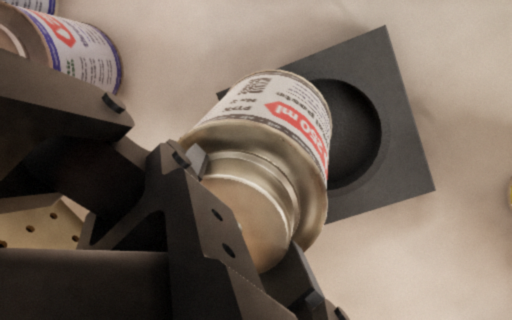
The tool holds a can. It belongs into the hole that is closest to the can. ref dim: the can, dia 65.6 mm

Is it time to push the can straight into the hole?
Not yet. Tilt the can's rear end 5.9° to the right and 13.7° toward the top of the picture, pivoting on its leading end. Shift the can 30 mm to the right and 9 mm toward the bottom of the picture. Then push it straight in.
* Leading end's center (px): [274, 126]
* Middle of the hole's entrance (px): [323, 136]
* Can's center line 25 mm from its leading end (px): [266, 143]
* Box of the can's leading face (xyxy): [219, 69, 331, 175]
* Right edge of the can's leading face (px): [332, 129]
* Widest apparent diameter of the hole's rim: 116 px
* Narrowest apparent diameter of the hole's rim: 111 px
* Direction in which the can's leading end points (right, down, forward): [0.21, -0.45, 0.87]
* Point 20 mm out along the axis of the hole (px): [325, 142]

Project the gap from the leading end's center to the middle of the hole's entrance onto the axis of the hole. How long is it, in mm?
Can't tell exactly when looking along the axis: about 8 to 32 mm. A look from the side would help.
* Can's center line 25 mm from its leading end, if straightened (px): [271, 132]
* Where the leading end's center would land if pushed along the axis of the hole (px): [276, 121]
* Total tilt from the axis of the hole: 15.0°
